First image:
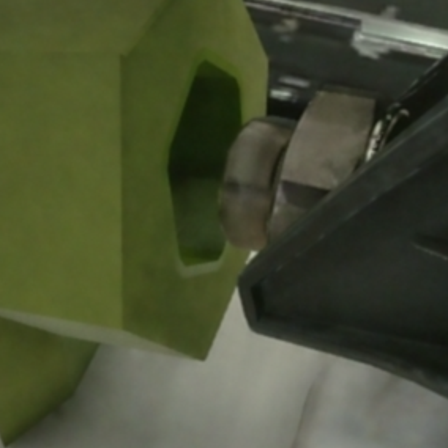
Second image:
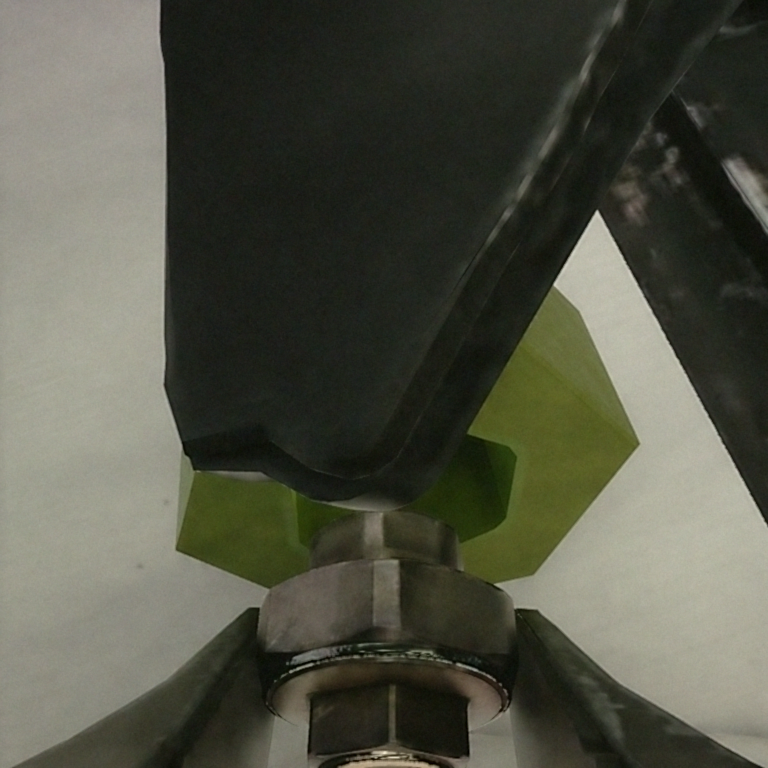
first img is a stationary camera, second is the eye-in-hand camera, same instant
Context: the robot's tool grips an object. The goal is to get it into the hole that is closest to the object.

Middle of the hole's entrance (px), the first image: [211, 167]
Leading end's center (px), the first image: [245, 179]
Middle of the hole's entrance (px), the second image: [404, 500]
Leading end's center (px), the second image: [387, 542]
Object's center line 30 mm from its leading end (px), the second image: [386, 715]
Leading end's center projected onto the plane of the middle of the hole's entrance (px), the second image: [381, 502]
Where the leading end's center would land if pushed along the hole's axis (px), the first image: [204, 175]
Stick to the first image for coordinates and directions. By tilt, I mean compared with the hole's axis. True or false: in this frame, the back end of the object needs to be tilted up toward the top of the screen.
True
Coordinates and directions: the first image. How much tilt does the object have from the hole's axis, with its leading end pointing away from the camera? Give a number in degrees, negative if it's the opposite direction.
5
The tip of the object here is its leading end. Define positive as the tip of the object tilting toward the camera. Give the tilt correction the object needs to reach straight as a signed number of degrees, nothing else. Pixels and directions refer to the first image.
5
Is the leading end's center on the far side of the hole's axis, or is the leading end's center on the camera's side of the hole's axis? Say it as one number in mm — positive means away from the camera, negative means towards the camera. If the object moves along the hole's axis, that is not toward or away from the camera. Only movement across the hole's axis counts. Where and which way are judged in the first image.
-4
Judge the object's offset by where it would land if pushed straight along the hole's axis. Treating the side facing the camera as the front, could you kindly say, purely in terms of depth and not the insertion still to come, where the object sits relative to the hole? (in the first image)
In front of it
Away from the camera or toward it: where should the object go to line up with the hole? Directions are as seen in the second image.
Away from it
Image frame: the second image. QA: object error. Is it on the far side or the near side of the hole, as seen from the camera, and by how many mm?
Near side, 1 mm
